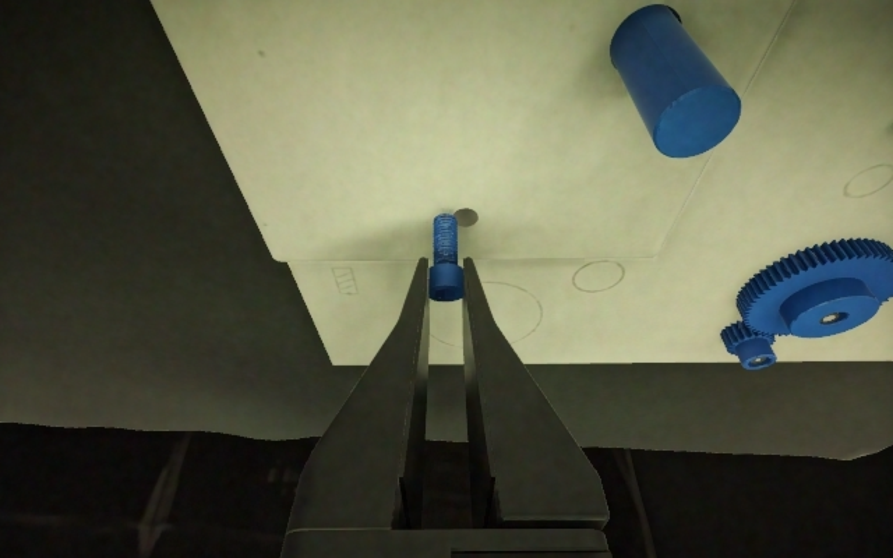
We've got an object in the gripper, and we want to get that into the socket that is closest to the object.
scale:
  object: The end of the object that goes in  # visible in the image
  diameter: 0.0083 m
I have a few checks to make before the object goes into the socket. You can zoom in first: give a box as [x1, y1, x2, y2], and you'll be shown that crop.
[390, 170, 530, 310]
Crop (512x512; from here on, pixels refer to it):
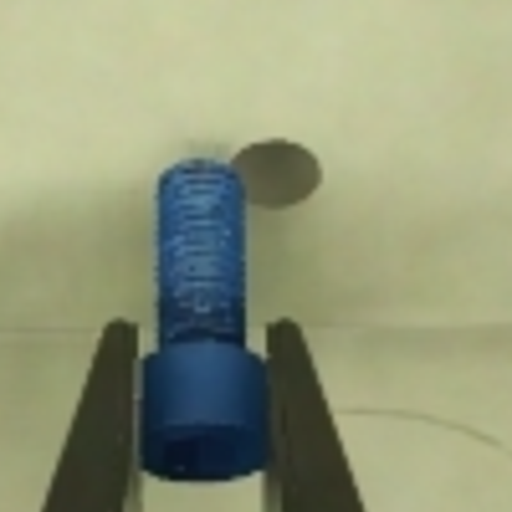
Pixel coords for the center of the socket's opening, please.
(273,176)
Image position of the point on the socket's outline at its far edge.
(273,210)
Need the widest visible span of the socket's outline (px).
93 px
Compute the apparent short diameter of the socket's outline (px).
68 px
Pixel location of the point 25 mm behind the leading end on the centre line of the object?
(204,419)
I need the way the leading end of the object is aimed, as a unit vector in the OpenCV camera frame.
[-0.02, -0.89, 0.46]
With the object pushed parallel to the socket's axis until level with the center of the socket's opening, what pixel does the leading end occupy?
(200,168)
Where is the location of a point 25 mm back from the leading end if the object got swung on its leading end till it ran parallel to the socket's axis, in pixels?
(200,388)
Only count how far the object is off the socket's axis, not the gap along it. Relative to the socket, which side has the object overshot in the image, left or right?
Left
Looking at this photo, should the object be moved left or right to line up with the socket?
It should be moved right.
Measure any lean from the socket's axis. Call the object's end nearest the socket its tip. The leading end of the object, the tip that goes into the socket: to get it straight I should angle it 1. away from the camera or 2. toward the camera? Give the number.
1
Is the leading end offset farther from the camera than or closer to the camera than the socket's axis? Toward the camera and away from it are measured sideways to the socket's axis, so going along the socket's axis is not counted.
Closer
